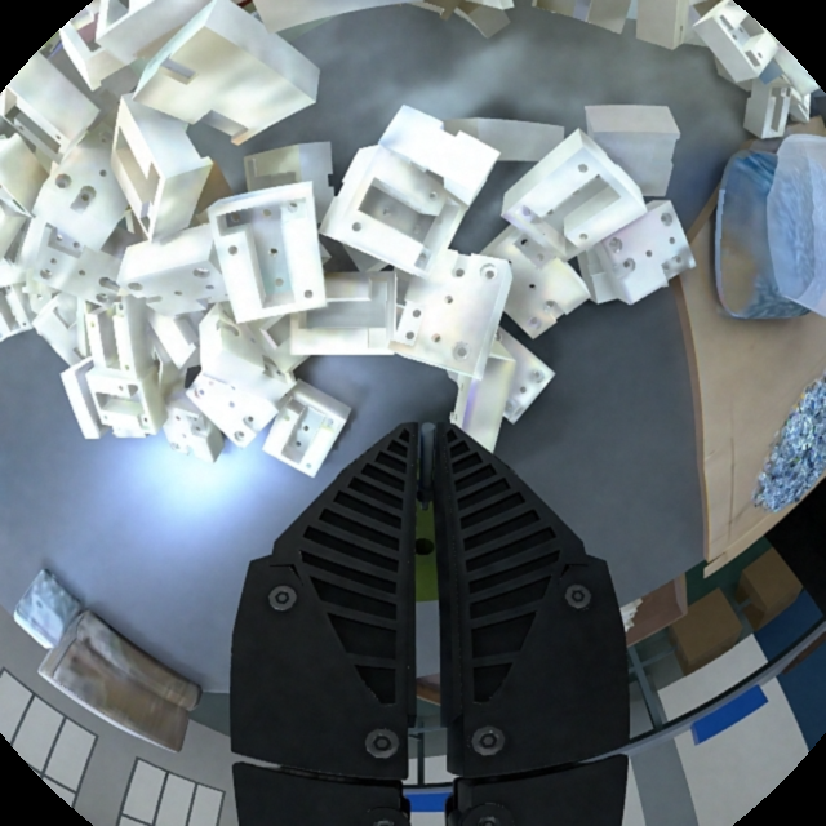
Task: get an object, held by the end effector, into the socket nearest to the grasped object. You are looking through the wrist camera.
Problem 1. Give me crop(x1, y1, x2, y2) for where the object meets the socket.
crop(310, 370, 530, 590)
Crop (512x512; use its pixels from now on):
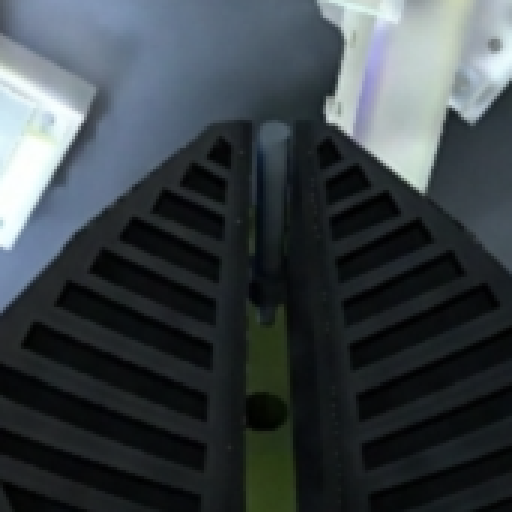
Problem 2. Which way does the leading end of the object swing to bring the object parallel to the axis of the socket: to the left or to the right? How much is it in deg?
0°
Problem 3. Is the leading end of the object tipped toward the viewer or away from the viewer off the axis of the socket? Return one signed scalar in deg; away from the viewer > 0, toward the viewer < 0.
6
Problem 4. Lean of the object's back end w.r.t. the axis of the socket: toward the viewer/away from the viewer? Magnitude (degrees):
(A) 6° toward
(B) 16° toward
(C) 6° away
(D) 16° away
A
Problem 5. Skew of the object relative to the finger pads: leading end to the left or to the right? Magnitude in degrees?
left, 1°
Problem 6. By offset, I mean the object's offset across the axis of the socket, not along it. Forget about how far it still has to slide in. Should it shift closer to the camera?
No
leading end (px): (266, 318)
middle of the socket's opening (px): (263, 411)
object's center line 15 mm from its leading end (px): (271, 227)
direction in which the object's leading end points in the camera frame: [-0.02, 0.84, 0.54]
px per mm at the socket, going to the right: 6.7
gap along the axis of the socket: 24.6 mm
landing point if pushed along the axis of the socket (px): (259, 446)
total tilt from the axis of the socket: 6°
